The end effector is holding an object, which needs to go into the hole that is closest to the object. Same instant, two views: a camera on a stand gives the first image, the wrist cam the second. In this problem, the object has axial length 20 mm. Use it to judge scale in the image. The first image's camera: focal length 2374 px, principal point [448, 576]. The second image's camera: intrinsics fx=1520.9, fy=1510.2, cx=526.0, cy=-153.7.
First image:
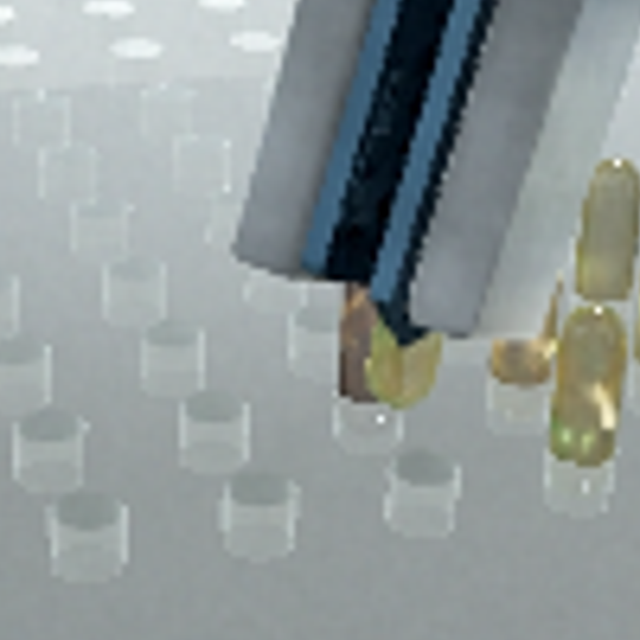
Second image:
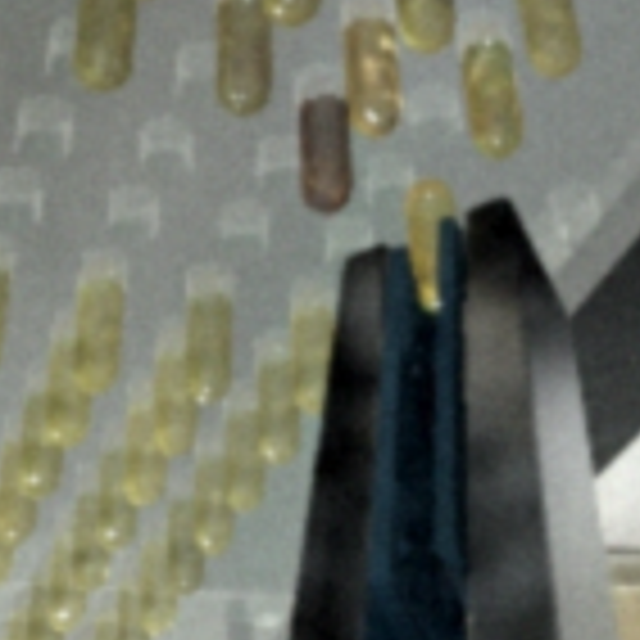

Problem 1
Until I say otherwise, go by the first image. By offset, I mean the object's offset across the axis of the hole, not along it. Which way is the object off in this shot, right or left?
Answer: It's off to the left.
